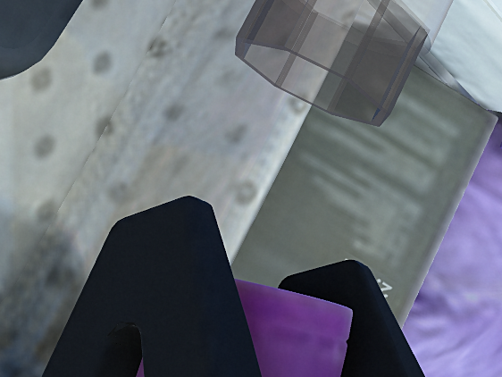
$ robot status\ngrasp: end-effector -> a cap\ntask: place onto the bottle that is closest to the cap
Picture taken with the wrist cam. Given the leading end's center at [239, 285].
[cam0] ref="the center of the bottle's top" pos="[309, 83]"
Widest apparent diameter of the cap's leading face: 233 px
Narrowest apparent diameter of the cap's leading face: 13 px
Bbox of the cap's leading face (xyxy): [125, 259, 353, 310]
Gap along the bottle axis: 28 mm
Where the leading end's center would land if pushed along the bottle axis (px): [333, 94]

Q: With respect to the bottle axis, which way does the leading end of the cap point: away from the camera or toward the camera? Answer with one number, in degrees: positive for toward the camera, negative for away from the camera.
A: -1.3

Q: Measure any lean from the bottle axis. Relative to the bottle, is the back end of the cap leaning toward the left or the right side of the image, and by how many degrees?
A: Toward the right side, 14.6 degrees

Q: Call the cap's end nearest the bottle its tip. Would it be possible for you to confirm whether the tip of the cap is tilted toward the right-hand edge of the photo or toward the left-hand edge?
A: It is tilted toward the left-hand edge.

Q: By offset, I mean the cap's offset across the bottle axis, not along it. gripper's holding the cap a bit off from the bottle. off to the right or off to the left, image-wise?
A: to the right

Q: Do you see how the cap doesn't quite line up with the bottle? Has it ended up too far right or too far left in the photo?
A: It's ended up too far right.
